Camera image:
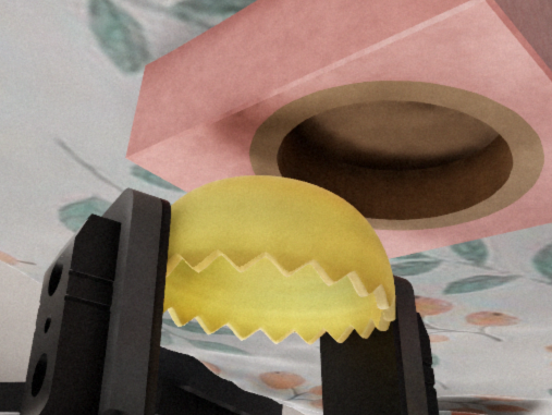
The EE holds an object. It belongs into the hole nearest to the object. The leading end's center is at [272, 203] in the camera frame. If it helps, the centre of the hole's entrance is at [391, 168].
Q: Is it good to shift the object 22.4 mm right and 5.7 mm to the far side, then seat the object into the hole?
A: Not yet. Swing the object's back end 3.0° to the near side, pivoting on its leading end. Then make that move, and guide it straight in.
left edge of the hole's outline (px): [276, 160]
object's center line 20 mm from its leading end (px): [261, 304]
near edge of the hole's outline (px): [406, 100]
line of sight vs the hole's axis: 59.7°
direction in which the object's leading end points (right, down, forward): [0.10, -0.93, 0.35]
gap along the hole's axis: 12.7 mm
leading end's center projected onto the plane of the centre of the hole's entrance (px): [279, 145]
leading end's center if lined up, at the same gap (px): [388, 225]
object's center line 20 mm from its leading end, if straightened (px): [260, 303]
